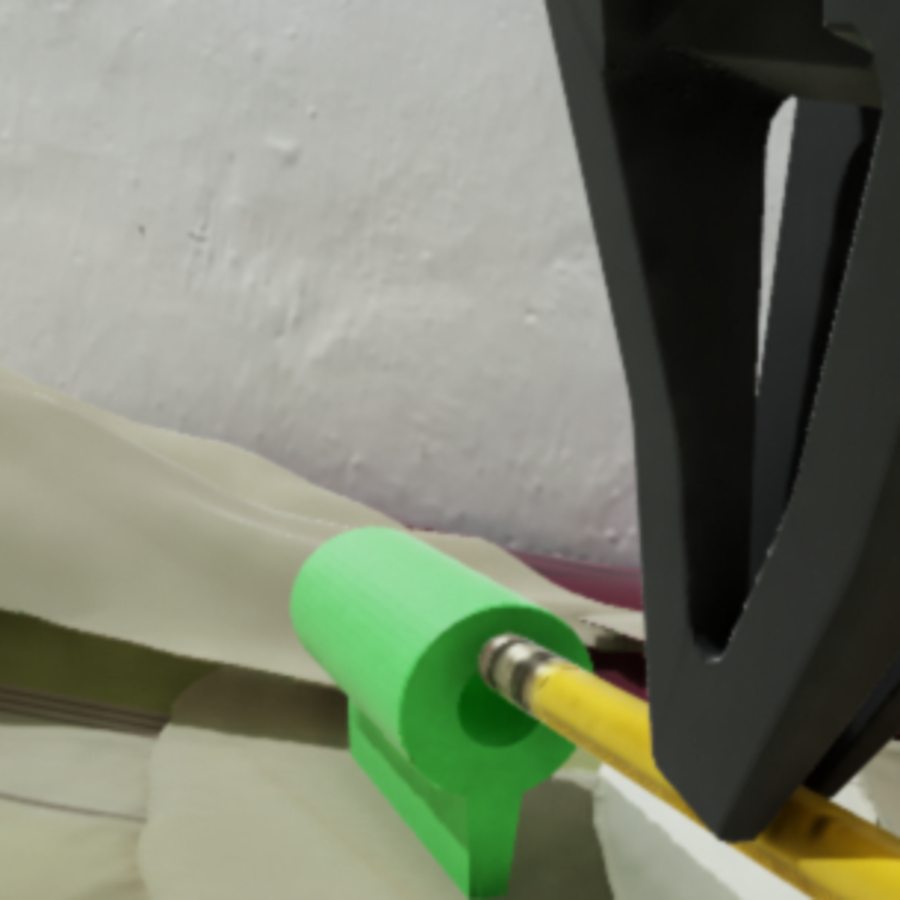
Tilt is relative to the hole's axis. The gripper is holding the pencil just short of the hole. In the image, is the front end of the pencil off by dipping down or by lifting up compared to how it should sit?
down
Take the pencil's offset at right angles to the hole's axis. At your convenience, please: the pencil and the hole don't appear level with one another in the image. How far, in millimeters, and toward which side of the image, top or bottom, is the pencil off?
Toward the top, 7 mm
